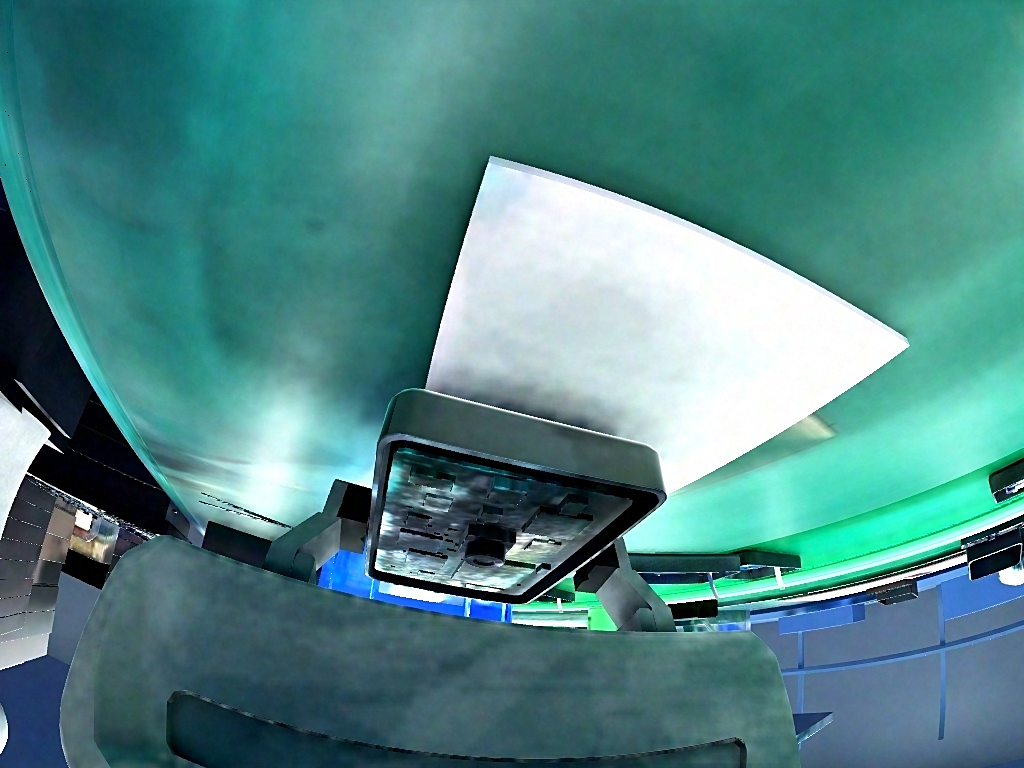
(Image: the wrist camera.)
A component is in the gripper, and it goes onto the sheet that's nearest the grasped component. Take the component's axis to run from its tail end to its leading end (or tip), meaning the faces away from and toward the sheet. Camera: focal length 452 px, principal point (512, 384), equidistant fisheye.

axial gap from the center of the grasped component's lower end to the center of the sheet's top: 22.3 mm
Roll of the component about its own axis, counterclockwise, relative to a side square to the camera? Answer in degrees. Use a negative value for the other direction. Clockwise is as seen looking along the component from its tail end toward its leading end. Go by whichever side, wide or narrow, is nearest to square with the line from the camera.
-12
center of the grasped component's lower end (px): (482, 511)
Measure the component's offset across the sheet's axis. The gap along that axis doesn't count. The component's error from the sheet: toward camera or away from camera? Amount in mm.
Toward camera, 12.2 mm.
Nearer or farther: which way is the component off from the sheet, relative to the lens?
Nearer
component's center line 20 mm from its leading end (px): (477, 562)
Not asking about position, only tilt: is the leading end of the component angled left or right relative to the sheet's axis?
left
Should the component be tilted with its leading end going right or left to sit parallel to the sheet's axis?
right
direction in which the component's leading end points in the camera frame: [0.06, -0.73, 0.68]
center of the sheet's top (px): (556, 471)
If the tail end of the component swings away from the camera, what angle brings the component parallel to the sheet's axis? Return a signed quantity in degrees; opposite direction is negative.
11
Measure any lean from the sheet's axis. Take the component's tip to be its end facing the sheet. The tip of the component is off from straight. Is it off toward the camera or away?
away
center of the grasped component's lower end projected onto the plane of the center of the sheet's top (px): (488, 455)
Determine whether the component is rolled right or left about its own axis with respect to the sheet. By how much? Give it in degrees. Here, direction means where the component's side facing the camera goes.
0°
